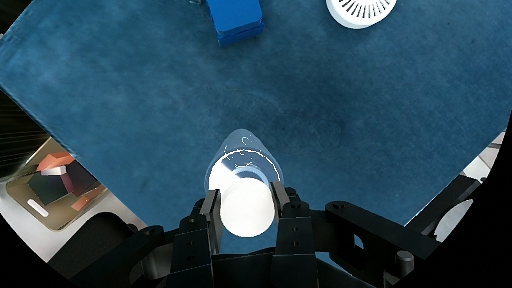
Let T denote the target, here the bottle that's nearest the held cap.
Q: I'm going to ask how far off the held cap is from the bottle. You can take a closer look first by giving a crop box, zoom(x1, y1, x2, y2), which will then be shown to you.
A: zoom(190, 150, 290, 250)
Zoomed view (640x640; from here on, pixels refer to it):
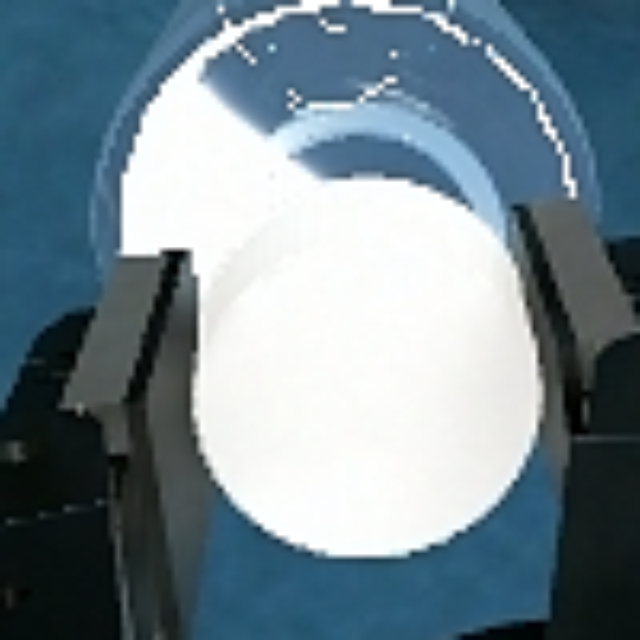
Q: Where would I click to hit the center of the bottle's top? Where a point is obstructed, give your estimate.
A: (360, 253)
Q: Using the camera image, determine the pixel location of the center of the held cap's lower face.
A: (364, 333)
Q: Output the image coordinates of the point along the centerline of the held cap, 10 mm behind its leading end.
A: (367, 381)
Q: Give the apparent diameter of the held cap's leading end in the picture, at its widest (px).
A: 332
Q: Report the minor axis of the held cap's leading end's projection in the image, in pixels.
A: 304
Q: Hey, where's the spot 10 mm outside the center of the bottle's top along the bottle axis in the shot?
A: (361, 281)
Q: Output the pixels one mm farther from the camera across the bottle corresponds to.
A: 9.2
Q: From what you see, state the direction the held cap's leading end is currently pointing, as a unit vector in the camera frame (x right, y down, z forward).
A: [-0.06, -0.23, 0.97]
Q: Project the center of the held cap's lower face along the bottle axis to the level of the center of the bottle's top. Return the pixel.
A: (361, 283)
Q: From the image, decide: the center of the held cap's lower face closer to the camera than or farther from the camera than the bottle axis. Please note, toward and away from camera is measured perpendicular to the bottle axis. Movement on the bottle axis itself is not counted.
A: farther
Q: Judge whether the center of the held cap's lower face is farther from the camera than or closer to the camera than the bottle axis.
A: farther
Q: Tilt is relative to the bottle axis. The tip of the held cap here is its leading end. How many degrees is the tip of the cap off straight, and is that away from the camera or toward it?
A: 7°, toward the camera
